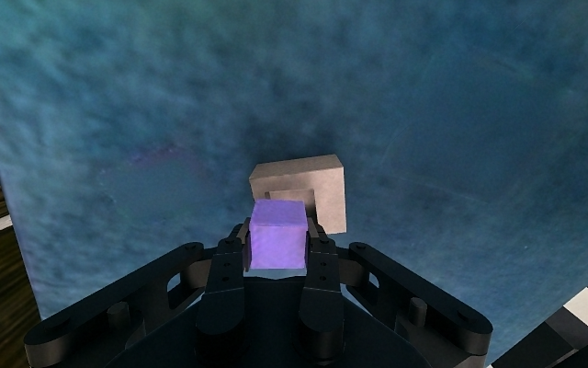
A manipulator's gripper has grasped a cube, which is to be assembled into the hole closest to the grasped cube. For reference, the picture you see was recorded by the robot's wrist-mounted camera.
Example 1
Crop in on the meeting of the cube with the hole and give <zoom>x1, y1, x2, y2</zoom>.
<zoom>210, 130, 350, 270</zoom>
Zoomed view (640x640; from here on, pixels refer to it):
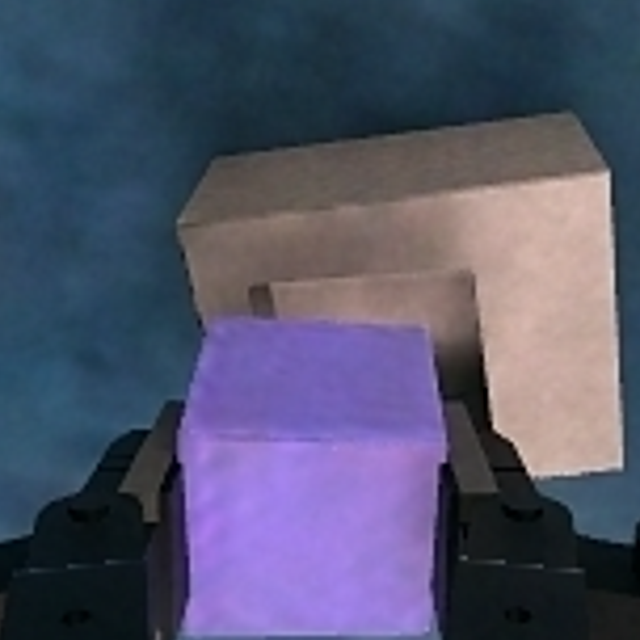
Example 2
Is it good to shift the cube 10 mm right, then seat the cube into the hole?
No. Tilt the cube's tail end 4 deg left, pivoting on its leading end. Turn it 10 deg counterclockwise, as seen from its tail end. Then make that move, and guide it straight in.
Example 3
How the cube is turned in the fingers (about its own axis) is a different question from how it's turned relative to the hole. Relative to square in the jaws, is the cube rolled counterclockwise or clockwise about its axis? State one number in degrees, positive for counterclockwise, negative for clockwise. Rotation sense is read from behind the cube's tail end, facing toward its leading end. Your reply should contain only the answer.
0
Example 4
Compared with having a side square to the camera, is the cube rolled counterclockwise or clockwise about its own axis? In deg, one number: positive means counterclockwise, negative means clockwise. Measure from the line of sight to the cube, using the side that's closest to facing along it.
1
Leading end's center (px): (317, 406)
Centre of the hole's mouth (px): (373, 369)
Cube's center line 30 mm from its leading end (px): (313, 520)
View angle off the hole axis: 31 deg
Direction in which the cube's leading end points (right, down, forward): [-0.04, -0.40, 0.91]
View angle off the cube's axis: 33 deg
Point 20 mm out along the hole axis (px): (370, 429)
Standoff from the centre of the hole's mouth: 17 mm
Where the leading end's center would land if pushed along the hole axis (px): (325, 356)
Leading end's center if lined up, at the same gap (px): (370, 420)
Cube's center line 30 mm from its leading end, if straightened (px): (300, 519)
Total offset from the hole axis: 10 mm
